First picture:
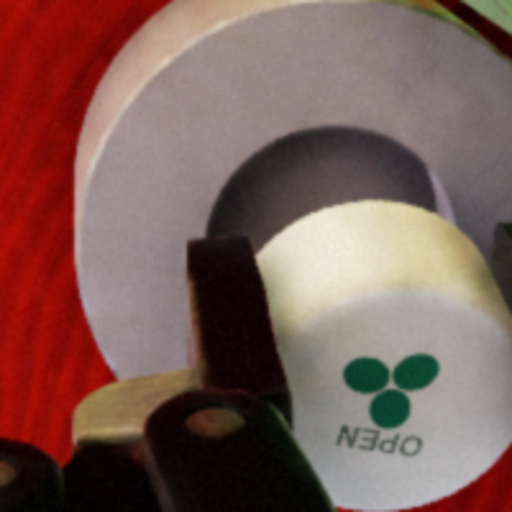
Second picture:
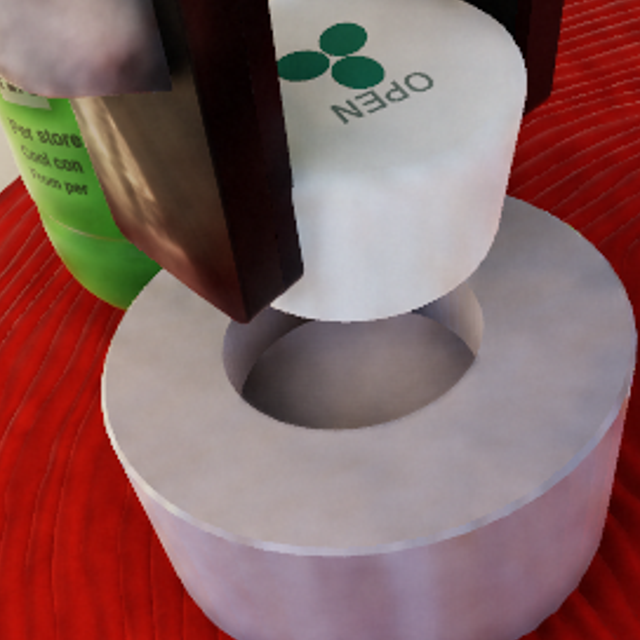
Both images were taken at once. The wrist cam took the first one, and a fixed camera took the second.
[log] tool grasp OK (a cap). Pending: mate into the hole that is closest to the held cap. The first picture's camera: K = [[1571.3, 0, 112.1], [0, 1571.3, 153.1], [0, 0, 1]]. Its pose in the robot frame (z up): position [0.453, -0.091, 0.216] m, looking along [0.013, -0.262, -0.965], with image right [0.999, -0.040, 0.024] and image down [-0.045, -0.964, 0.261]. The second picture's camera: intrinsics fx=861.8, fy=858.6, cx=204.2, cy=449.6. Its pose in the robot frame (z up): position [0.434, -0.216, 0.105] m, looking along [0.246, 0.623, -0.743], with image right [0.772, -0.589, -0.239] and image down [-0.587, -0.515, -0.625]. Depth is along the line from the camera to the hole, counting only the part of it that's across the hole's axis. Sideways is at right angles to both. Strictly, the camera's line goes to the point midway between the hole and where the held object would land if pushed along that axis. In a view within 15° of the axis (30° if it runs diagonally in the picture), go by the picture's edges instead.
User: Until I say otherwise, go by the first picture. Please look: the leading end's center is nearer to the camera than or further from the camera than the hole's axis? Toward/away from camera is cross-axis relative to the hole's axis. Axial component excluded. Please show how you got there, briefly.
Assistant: The first picture: leading end at (360, 313), hole at (330, 247)
The second picture: leading end at (347, 216), hole at (347, 331)
Let g be the gap along the axis, d the offset away from the first picture's camera, and s the offset to the right in the first picture
s ≈ -0.2 mm
In the first picture it looks 8.1 mm out along the axis: 0.35 g + 0.94 d = 8.1
In the second picture it looks 11.8 mm out along the axis: 0.73 g - 0.32 d + 0.6 s = 11.8
Solving: g = 17.3 mm, d = 2.2 mm
=> further
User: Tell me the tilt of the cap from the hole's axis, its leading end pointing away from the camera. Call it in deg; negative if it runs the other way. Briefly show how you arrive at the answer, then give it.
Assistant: Leading end at (360, 313)
10 mm back along its center line: (377, 362)
If it were straight, that would be at (377, 347)
The difference has a component of 14.9 px further from the camera
At about 8.62 px/mm, that's 14.9 / 8.62 = 1.7 mm
Its back end leans asin(1.7 / 10) = 10° that way, so its leading end points nearer to the camera
=> -10
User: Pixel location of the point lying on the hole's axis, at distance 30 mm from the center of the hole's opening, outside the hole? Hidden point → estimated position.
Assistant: (375, 339)
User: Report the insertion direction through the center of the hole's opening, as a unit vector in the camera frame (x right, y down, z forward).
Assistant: [-0.02, -0.26, 0.97]
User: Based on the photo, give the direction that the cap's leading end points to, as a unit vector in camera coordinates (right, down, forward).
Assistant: [-0.04, -0.44, 0.90]
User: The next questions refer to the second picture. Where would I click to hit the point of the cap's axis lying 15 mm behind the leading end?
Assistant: (351, 91)
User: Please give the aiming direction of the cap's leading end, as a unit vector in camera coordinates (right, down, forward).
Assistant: [0.12, 0.52, 0.85]
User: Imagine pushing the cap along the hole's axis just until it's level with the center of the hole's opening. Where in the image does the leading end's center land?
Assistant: (364, 335)
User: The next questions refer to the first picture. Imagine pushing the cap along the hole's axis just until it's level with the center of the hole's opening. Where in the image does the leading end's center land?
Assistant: (336, 263)
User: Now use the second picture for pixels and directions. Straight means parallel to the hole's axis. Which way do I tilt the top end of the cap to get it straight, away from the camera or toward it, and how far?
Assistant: Away from the camera, 8 degrees
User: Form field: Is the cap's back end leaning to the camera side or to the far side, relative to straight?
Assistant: The back end leans 8° to the camera side.
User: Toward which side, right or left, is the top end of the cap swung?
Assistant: right
